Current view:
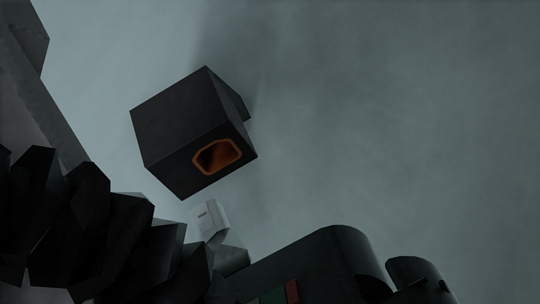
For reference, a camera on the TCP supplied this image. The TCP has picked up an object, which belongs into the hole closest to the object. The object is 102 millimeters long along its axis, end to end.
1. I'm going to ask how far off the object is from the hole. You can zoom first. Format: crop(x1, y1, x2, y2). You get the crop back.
crop(130, 100, 300, 270)
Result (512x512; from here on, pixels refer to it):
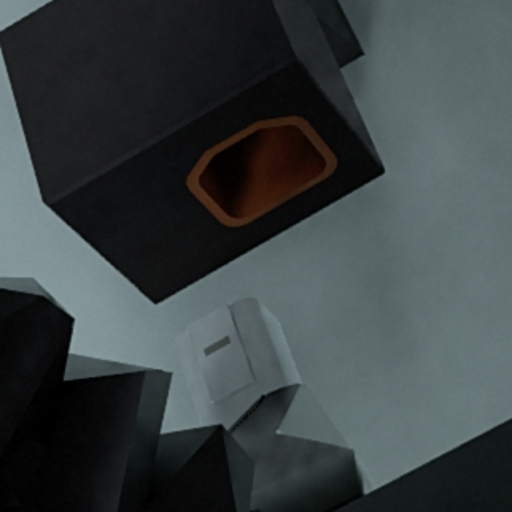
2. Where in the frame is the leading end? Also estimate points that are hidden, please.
(226, 331)
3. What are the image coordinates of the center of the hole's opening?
(263, 172)
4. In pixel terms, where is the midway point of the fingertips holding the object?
(263, 469)
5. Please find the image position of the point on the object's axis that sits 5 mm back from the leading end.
(240, 369)
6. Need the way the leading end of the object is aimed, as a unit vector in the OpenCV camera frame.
[-0.34, -0.73, 0.60]
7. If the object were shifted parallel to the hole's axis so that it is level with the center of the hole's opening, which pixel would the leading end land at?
(208, 278)
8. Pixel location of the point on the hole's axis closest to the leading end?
(283, 225)
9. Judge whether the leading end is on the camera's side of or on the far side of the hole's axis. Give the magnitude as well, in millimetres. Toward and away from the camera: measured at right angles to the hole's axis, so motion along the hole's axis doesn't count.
13 mm to the far side
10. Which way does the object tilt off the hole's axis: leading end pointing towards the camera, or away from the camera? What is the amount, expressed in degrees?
3 degrees towards
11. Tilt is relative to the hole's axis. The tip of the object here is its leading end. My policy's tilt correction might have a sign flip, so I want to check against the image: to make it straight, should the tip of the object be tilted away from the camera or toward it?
The tip should be tilted away from the camera.
